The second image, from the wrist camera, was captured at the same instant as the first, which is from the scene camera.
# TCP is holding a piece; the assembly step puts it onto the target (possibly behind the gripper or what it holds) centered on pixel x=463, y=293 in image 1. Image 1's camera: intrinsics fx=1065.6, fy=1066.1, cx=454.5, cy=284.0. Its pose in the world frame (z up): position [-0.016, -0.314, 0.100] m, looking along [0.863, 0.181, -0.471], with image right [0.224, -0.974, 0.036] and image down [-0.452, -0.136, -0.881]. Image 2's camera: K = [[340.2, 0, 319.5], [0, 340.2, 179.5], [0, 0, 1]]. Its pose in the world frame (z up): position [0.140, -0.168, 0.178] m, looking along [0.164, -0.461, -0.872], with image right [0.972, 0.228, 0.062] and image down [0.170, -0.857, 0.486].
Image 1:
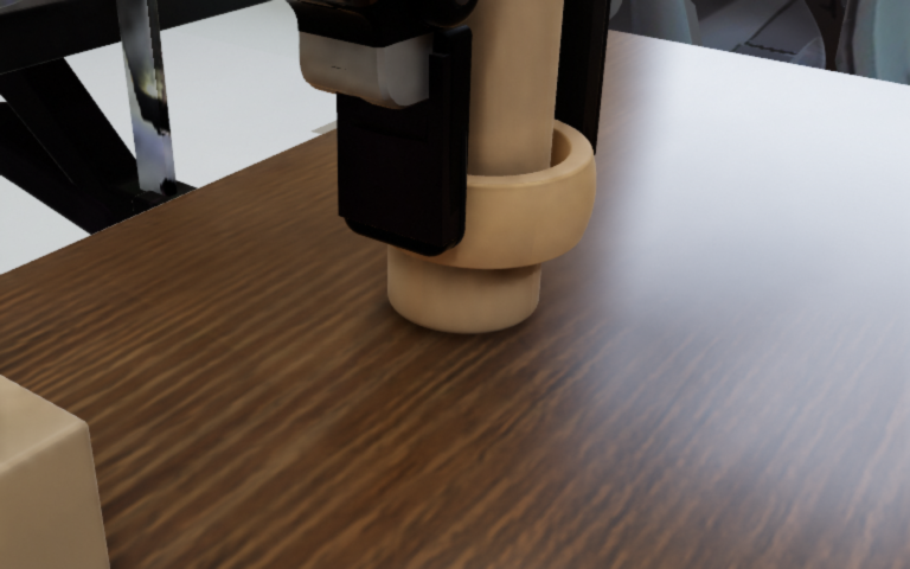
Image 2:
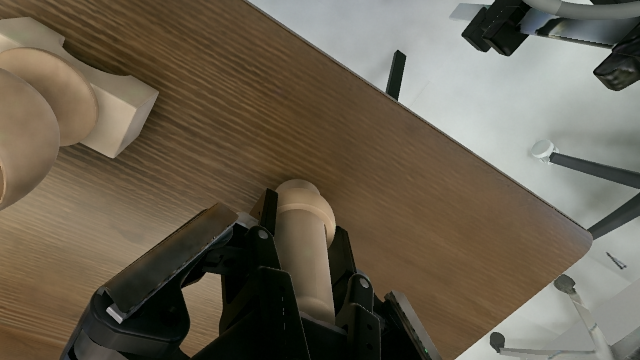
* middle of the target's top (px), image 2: (297, 200)
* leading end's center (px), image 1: (476, 220)
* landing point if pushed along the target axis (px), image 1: (473, 293)
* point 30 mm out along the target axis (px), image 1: (470, 147)

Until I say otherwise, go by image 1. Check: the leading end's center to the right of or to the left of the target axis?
right
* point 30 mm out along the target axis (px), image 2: (297, 230)
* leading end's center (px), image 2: (297, 217)
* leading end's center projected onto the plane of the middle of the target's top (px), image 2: (297, 202)
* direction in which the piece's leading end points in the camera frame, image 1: [-0.04, 0.88, 0.48]
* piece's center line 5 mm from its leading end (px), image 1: (478, 196)

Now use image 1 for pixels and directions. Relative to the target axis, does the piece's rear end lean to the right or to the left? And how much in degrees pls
right, 1 degree

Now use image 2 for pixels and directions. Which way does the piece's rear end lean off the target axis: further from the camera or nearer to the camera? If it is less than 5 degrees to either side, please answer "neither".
neither
